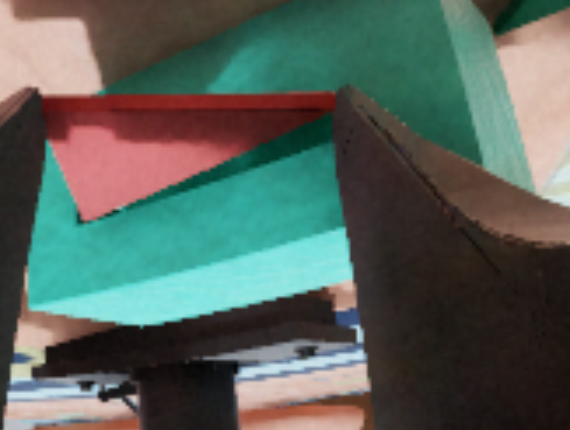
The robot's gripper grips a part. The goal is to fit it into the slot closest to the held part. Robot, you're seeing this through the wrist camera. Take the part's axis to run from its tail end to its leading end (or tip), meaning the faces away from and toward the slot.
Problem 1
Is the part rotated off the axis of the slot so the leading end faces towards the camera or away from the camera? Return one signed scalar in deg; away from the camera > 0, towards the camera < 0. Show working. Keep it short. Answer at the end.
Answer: If it were straight, the part would be seen about 42° from end-on
It's seen about 52° from end-on
Its tail end leans 52 - 42 = 10° away from the camera, so its leading end points towards the camera
Answer: -10

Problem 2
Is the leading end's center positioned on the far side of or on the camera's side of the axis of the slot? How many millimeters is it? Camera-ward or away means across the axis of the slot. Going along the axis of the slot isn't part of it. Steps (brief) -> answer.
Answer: Leading end at (192,168), slot at (201,169)
Gap along the axis ≈ 6.8 mm
Pushed straight in, it lands at (210,175)
Its miss has a component of 10.4 px towards the camera
Scale that way ≈ 3.14 px/mm
Offset = 10.4 / 3.14 = 3.3 mm
Answer: Camera's side, 3.3 mm

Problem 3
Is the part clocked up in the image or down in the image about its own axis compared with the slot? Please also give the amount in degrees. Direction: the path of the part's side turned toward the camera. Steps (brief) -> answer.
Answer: Across its leading end, its midline runs from (192,176) to (192,160)
Matched to the slot, that would run from (192,176) to (192,160)
So it's rolled about 0°
Answer: 0°

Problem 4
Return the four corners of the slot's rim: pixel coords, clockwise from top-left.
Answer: (75,197), (360,92), (367,128), (75,227)

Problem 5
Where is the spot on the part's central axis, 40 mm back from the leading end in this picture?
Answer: (49,108)

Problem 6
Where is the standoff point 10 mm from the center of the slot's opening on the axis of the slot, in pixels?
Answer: (175,159)

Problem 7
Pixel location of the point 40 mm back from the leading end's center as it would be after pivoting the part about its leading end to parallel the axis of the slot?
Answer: (66,118)
